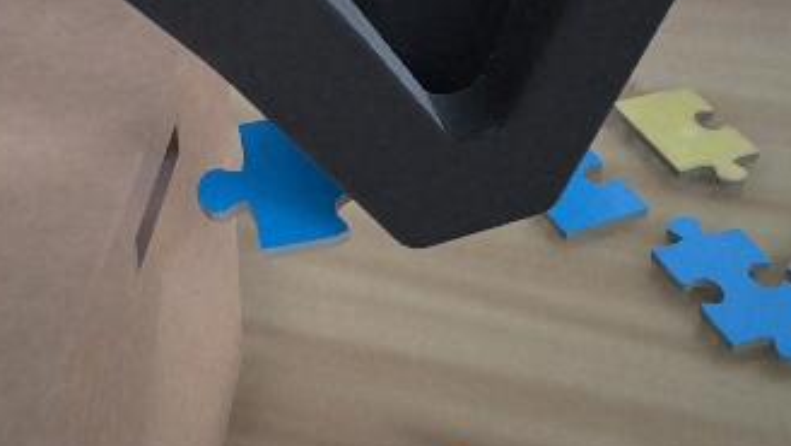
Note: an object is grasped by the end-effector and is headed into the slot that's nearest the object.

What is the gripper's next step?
Tilt the object's back end 15.5° down in the image and 8.0° closer to the camera, pivoting on its leading end. Twist it 12.5° clockwise, as seen from its back end. Then slide it straight in.

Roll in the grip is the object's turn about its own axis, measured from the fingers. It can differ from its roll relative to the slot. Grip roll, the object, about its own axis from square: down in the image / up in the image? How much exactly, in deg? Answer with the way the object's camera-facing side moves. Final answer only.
7.4° down

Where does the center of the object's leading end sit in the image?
(198, 199)

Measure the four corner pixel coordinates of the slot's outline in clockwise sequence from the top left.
(176, 121), (179, 152), (139, 272), (135, 238)

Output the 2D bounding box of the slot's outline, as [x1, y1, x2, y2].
[135, 121, 179, 272]

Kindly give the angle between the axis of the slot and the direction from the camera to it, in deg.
77.6

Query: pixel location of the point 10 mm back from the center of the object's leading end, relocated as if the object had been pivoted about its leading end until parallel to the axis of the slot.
(303, 208)

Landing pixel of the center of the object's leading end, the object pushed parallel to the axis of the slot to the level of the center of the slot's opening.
(158, 195)

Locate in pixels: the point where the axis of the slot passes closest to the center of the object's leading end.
(199, 196)
